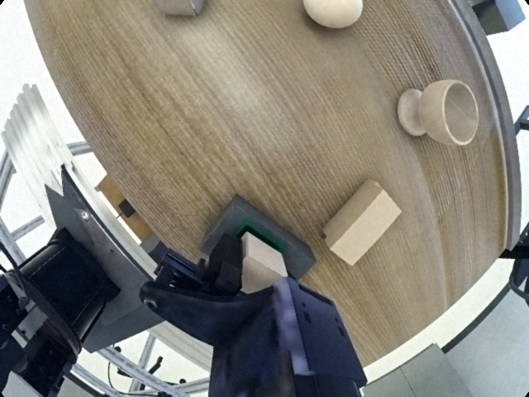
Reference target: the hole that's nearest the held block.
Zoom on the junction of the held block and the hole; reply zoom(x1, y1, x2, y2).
zoom(200, 180, 330, 310)
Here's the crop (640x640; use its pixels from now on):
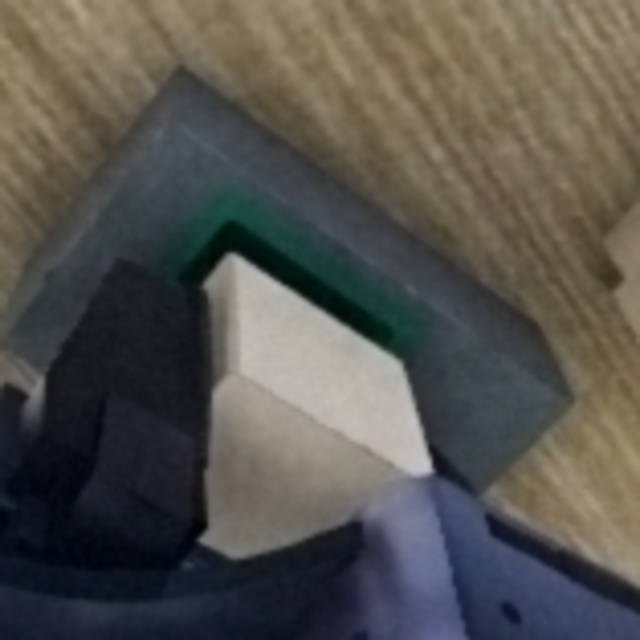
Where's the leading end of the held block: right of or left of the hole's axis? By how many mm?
0 mm
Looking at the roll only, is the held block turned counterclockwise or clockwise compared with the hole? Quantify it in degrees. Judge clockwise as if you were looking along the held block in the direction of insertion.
1.0° counterclockwise
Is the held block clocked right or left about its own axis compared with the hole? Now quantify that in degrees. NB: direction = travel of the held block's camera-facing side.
1.0° left
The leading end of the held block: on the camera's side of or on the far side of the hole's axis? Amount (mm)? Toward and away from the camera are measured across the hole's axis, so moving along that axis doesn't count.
2 mm to the camera's side
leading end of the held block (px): (255, 384)
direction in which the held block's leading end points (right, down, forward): [-0.08, -0.29, 0.95]
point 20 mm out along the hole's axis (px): (253, 426)
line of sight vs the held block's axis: 31.9°
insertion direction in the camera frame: [-0.07, -0.30, 0.95]
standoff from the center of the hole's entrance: 12 mm
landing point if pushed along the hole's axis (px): (254, 339)
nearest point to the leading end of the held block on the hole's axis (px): (252, 393)
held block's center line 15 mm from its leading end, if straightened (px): (258, 447)
